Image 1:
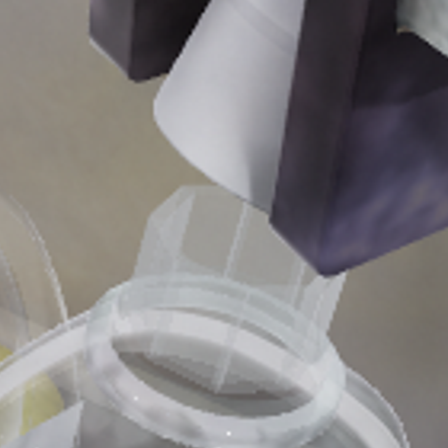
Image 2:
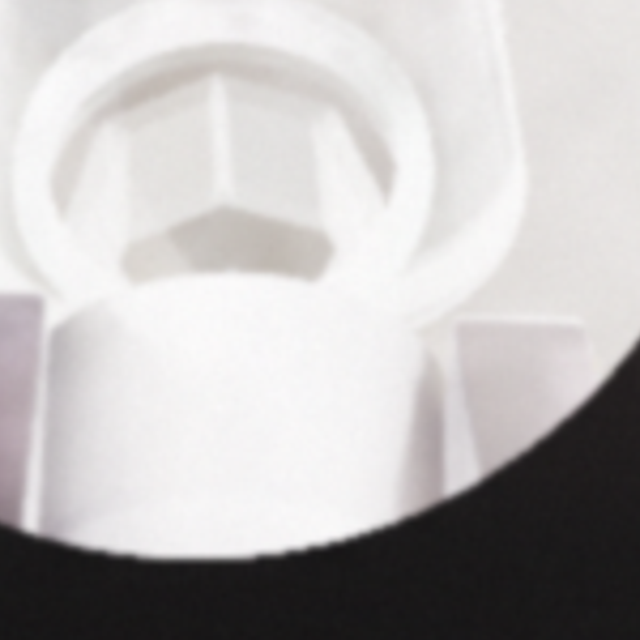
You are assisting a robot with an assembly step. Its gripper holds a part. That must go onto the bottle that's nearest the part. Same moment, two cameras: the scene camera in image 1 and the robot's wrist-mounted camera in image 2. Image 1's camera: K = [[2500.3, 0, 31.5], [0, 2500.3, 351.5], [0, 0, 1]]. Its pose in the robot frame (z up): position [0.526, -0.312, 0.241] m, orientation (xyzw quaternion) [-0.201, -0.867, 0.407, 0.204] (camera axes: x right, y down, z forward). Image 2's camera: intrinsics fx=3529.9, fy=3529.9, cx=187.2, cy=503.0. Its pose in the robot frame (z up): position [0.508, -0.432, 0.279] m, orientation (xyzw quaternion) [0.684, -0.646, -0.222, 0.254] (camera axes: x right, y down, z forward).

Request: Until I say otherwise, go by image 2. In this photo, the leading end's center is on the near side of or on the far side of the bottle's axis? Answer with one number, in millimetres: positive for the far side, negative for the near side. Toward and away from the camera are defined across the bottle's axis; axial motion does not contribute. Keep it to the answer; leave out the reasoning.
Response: -0.4

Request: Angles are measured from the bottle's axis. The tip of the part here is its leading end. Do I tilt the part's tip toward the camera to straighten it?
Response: No.

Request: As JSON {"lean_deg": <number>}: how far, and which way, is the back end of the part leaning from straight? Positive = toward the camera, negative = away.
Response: {"lean_deg": -16}

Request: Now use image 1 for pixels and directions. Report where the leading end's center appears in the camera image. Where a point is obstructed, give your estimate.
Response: [271, 165]

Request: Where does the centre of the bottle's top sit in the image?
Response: [250, 238]

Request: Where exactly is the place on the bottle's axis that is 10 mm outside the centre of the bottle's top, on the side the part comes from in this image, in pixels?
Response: [278, 143]

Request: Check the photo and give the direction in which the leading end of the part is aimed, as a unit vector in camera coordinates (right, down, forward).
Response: [-0.42, 0.80, 0.43]

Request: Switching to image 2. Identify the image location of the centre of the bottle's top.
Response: [230, 319]

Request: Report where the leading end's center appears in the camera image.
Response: [231, 403]

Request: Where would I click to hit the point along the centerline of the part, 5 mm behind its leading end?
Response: [231, 480]

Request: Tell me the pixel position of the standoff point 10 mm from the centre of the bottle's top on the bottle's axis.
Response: [237, 432]

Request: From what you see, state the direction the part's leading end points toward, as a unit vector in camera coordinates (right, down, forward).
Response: [0.01, -0.82, 0.57]

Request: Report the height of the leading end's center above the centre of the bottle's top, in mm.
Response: 8.0 mm

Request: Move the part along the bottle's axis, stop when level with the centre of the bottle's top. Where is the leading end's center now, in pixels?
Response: [226, 314]

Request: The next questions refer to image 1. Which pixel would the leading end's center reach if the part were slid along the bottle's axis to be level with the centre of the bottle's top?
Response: [248, 240]

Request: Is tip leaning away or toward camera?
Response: toward
